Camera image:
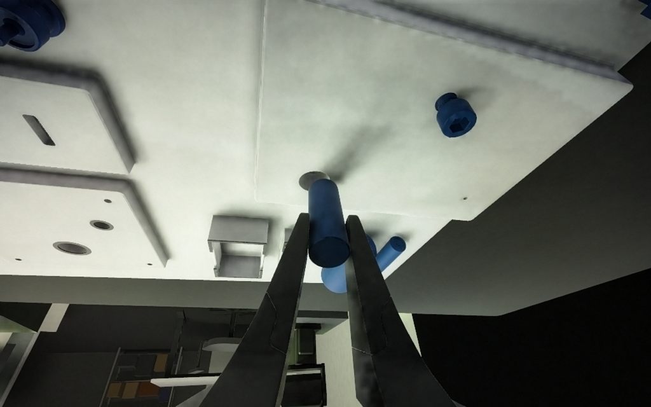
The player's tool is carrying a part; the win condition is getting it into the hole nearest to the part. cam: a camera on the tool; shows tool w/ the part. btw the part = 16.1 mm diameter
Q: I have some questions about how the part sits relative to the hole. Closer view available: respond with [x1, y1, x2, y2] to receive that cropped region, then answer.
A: [210, 130, 410, 330]
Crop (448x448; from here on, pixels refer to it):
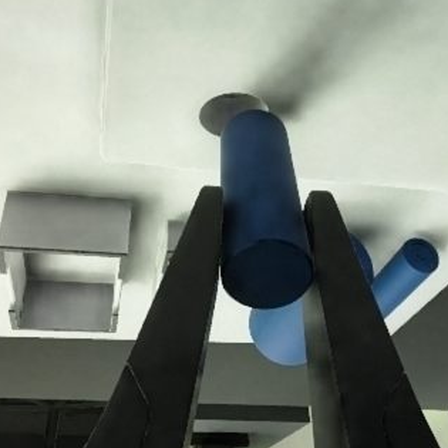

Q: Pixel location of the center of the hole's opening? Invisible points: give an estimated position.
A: (234, 116)

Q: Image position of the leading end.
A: (254, 138)

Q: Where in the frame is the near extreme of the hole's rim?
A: (232, 93)

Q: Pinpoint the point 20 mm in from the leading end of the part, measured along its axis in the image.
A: (258, 184)

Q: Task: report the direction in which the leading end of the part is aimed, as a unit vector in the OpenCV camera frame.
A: [-0.05, -0.52, 0.85]

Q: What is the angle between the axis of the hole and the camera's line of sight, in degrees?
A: 49.5°

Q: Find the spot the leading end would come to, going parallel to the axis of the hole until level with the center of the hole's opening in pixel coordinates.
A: (252, 119)

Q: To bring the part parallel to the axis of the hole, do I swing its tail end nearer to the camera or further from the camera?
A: further

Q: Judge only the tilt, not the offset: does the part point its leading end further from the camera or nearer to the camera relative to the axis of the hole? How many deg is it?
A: further, 22.5°
